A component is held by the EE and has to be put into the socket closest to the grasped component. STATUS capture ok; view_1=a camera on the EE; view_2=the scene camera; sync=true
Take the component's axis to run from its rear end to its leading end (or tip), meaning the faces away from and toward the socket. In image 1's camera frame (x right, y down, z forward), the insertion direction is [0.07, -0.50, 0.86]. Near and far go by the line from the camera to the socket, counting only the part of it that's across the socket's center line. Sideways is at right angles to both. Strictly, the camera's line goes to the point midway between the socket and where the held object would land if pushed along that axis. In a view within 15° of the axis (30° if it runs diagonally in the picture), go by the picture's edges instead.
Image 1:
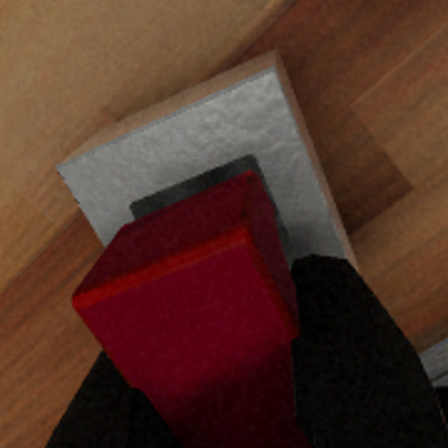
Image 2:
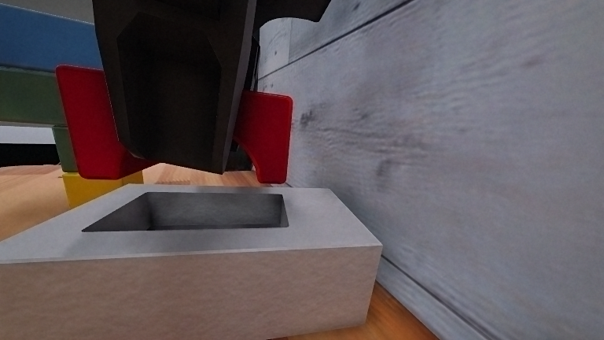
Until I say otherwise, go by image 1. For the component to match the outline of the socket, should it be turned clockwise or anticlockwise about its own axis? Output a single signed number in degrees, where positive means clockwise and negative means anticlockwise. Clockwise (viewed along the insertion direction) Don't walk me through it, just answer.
1
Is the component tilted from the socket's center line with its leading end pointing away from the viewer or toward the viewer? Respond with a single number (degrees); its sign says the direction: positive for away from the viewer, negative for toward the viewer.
0
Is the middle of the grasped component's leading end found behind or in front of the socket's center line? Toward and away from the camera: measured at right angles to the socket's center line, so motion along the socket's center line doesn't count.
In front
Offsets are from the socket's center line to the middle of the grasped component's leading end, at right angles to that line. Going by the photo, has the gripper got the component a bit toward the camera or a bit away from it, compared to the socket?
A bit toward the camera, 3 mm.
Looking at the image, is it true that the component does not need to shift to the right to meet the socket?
Yes
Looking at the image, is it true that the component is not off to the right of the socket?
No
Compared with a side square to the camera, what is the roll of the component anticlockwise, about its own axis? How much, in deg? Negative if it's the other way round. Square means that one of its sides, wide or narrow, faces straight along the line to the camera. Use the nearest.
29
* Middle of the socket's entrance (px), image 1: (243, 290)
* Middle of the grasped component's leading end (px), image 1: (248, 313)
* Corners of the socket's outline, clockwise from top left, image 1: (127, 204), (253, 152), (344, 364), (236, 395)
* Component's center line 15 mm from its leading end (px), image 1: (244, 356)
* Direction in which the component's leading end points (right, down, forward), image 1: [0.06, -0.50, 0.86]
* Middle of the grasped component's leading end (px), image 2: (207, 171)
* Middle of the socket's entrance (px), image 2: (210, 207)
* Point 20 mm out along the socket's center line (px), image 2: (208, 158)
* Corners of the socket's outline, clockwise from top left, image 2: (78, 232), (146, 191), (282, 194), (289, 227)
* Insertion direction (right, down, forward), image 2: [-0.10, 0.97, 0.24]
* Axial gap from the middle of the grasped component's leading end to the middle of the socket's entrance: 14 mm
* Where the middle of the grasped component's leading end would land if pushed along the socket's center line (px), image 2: (208, 204)
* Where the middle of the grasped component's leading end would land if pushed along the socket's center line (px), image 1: (252, 281)
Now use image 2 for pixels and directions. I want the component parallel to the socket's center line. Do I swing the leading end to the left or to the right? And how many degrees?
0°
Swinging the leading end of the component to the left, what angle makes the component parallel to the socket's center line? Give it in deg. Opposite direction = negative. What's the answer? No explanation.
0
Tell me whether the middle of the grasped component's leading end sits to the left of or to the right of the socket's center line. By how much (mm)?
0 mm
